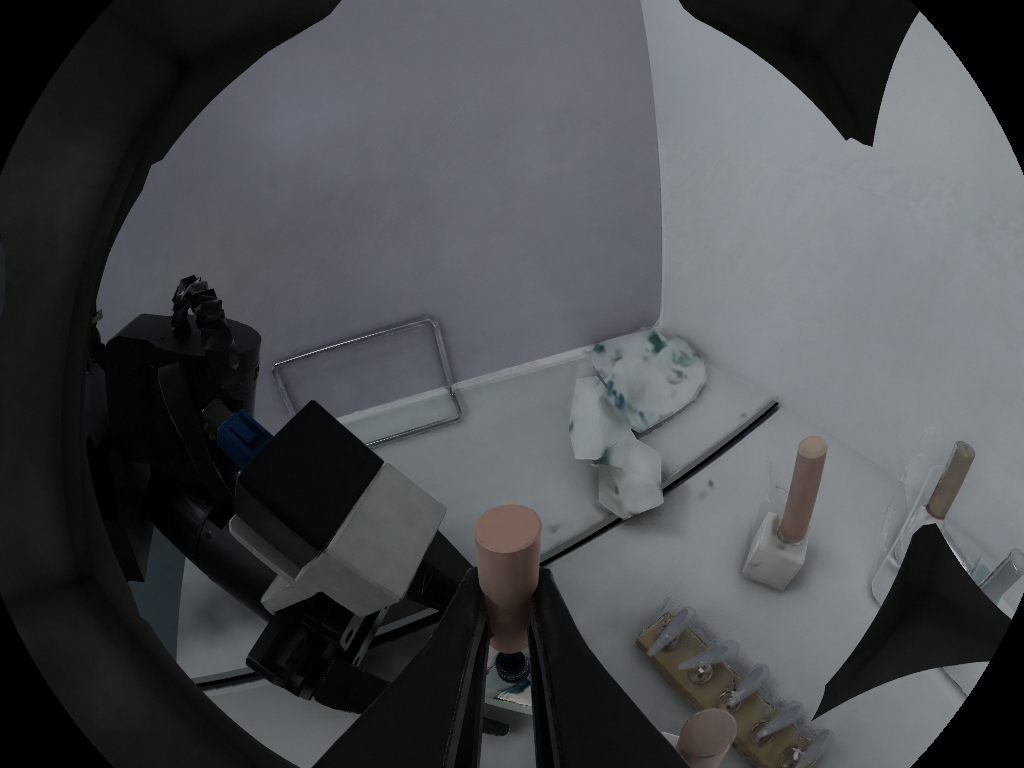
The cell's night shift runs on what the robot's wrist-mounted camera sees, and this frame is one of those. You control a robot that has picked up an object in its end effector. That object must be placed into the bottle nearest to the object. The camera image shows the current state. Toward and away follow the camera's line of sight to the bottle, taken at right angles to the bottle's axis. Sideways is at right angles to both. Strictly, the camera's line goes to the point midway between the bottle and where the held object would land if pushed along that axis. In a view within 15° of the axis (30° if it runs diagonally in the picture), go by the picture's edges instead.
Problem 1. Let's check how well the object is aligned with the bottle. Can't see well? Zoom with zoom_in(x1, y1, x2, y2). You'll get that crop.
zoom_in(470, 600, 570, 700)
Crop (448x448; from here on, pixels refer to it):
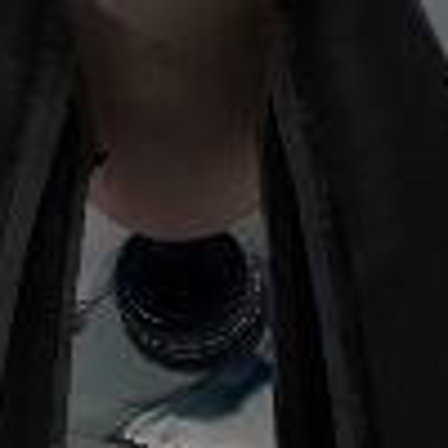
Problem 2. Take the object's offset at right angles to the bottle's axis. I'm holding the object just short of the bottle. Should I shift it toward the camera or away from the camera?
I should shift it toward the camera.
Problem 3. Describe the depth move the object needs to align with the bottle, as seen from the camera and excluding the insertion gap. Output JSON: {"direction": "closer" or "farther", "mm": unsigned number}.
{"direction": "closer", "mm": 1.8}
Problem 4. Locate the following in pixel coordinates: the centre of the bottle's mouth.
(179, 271)
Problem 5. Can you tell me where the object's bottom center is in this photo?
(179, 241)
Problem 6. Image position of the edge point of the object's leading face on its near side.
(188, 263)
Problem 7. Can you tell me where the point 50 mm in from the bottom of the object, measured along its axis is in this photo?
(174, 3)
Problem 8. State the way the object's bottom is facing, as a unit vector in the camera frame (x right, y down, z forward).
[0.00, 0.85, 0.53]
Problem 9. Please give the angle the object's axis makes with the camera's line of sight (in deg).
17°
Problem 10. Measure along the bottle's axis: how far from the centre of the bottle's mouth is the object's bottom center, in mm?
2.8 mm
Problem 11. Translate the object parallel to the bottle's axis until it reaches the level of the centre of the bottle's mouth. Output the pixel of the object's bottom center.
(182, 250)
